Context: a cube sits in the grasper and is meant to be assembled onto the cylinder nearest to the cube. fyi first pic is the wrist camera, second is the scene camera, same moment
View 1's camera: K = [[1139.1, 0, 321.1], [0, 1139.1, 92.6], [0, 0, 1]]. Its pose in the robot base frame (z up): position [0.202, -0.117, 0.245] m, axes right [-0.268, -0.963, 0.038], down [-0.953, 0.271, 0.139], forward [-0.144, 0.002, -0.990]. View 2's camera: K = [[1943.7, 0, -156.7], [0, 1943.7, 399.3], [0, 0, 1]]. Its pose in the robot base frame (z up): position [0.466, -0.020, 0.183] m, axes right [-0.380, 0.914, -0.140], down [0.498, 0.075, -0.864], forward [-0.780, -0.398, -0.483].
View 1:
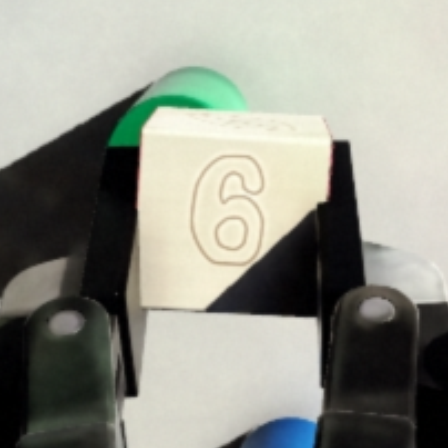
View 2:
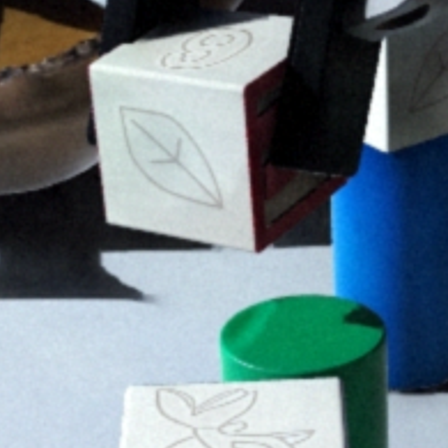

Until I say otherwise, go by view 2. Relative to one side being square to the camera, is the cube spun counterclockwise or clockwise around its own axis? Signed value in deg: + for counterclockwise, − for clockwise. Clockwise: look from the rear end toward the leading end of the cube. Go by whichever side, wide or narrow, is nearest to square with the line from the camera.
-34
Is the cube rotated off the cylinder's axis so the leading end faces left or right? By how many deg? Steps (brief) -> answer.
Leading end at [227, 205]
30 mm back along its center line: [214, 43]
If it were straight, that would be at [219, 41]
The difference has a component of 4.7 px left
At about 6.11 px/mm, that's 4.7 / 6.11 = 0.8 mm
Its rear end leans asin(0.8 / 30) = 2° that way, so its leading end points right
Answer: Right, 2 degrees
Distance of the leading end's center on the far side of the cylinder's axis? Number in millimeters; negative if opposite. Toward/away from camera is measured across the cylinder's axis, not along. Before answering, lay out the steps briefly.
View 2: leading end at [227, 205], cylinder at [302, 331]
View 1: leading end at [235, 189], cylinder at [172, 166]
Let g be the gap along the axis, d the offset away from view 2's camera, and s the offset to the right in view 2
s ≈ -12.0 mm
In view 2 it looks 22.4 mm out along the axis: 0.88 g + 0.47 d + 0.01 s = 22.4
In view 1 it looks 12.3 mm across the axis (right is positive): 0.8 d - 0.6 s = 12.3
Solving: g = 22.2 mm, d = 6.4 mm
Answer: 6.4
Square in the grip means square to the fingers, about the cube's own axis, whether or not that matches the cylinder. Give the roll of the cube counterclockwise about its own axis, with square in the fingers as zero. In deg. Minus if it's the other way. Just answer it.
-5
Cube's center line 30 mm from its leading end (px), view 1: [230, 226]
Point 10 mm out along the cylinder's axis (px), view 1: [167, 176]
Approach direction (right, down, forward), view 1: [-0.04, -0.14, 0.99]
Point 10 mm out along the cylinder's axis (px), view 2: [300, 280]
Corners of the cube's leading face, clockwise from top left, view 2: [106, 225], [198, 158], [349, 184], [258, 257]
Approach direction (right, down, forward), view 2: [0.14, 0.86, 0.48]
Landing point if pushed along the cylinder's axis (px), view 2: [232, 317]
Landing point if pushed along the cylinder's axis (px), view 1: [239, 165]
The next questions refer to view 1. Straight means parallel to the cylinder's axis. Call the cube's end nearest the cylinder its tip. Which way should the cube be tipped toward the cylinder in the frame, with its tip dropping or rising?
rising
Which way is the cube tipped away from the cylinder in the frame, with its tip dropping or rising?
dropping
